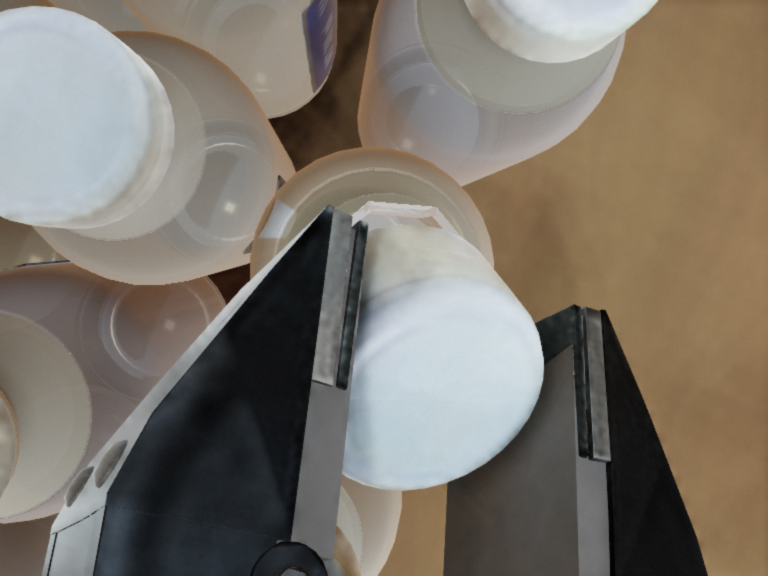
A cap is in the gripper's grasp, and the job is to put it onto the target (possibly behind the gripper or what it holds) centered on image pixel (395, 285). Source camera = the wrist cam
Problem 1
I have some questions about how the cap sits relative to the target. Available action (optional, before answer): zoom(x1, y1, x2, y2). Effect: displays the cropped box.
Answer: zoom(150, 130, 560, 540)
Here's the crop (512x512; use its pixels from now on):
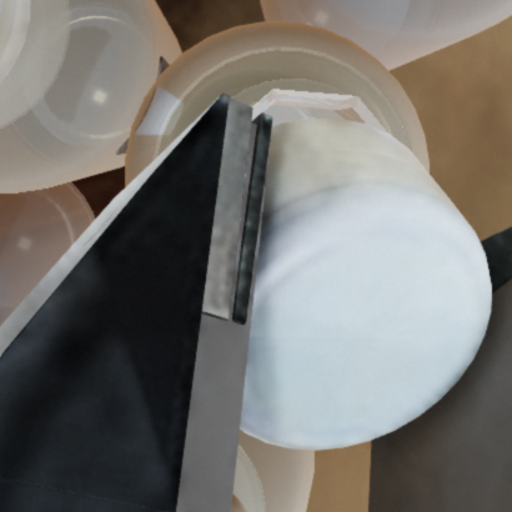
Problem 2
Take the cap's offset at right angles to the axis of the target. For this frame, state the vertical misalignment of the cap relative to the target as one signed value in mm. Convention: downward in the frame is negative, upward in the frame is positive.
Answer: -5.2 mm
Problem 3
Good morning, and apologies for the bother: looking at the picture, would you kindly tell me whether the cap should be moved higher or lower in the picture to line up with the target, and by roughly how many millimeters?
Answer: Higher, by 5.2 mm
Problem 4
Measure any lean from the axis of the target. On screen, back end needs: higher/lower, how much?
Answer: Higher, 25°
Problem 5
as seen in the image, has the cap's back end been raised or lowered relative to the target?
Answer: it's been lowered.
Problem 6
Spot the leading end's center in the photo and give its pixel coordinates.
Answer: [303, 244]
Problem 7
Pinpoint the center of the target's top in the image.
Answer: [306, 194]
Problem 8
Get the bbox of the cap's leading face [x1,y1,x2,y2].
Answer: [162, 114, 434, 357]
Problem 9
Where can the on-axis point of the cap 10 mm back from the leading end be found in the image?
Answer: [329, 292]
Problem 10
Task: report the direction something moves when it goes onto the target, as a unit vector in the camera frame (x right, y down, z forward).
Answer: [-0.06, -0.06, 1.00]
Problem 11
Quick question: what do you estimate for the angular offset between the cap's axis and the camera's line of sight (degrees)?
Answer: 36
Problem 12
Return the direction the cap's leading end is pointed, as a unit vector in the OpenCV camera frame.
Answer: [-0.27, -0.47, 0.84]
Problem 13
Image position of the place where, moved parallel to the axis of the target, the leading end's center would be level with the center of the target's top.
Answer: [298, 237]
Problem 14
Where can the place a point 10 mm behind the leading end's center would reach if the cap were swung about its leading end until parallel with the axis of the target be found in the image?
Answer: [310, 254]
